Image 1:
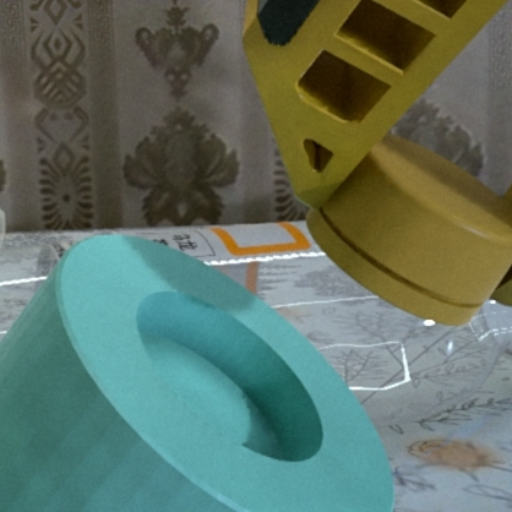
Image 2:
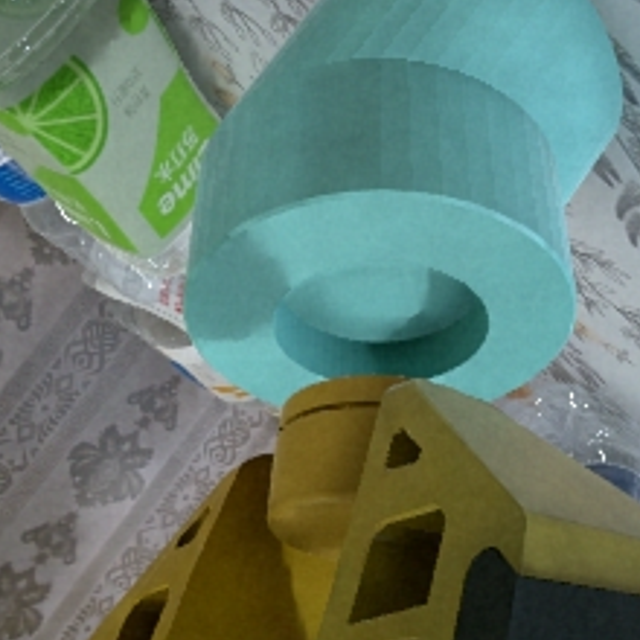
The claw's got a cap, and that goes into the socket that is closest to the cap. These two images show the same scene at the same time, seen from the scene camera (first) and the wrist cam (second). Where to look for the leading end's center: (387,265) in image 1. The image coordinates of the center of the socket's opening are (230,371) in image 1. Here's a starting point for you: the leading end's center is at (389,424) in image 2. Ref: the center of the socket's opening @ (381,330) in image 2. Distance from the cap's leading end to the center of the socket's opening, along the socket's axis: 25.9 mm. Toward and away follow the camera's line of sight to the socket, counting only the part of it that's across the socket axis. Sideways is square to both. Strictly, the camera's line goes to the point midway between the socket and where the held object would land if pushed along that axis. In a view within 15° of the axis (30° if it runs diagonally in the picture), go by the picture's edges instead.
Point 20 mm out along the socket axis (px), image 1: (308,280)
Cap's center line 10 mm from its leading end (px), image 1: (422,214)
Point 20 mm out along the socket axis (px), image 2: (383,437)
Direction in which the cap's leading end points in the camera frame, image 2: [0.07, -0.90, 0.43]
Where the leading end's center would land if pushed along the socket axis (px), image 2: (387,274)
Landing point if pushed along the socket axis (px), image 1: (288,377)
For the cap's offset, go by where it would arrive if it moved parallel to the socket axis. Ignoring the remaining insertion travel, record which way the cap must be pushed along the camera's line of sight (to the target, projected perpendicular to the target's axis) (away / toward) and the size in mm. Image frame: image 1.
Toward, 12.9 mm
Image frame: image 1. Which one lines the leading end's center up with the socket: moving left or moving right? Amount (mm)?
7.5 mm left
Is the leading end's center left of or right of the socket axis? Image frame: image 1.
Right
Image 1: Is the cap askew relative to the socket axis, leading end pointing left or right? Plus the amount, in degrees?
7° right
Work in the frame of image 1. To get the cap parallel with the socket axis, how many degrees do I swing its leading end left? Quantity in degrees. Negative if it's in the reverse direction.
7
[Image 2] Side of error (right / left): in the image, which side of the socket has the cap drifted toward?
Right
